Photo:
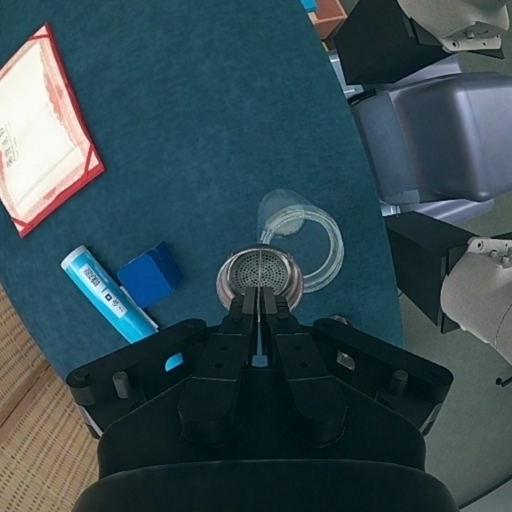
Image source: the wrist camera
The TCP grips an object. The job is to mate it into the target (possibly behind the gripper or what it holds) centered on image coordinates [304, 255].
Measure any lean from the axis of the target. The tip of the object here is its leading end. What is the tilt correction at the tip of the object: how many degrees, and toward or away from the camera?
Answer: 8° away from the camera

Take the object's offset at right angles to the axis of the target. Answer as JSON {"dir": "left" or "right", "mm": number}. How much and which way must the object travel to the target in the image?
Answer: {"dir": "right", "mm": 32}

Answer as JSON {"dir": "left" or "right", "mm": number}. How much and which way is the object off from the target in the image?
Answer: {"dir": "left", "mm": 32}
